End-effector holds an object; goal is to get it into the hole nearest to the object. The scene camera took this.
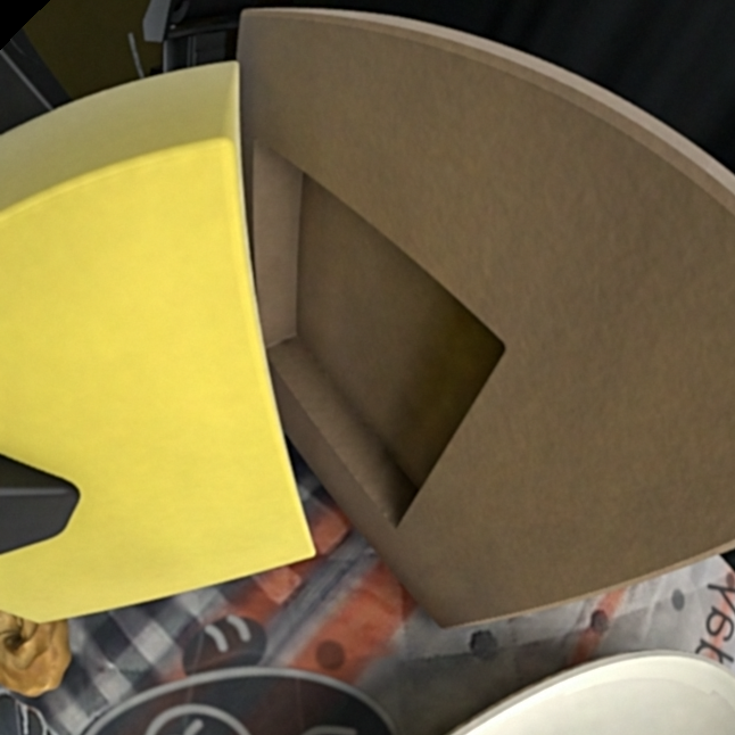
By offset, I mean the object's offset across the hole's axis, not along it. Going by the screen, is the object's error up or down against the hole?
The error is up on the screen.

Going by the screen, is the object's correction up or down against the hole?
The correction is down on the screen.

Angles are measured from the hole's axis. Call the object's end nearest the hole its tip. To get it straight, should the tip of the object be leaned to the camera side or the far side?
Lean it 15° to the far side.

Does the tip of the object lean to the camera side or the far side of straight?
It leans to the camera side, by 15°.

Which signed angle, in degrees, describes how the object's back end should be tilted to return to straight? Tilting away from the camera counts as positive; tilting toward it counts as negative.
-15°

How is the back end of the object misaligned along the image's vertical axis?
Tilted up

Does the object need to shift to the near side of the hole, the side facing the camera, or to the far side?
far

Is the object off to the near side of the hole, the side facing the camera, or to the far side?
near

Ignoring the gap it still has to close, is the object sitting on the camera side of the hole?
Yes
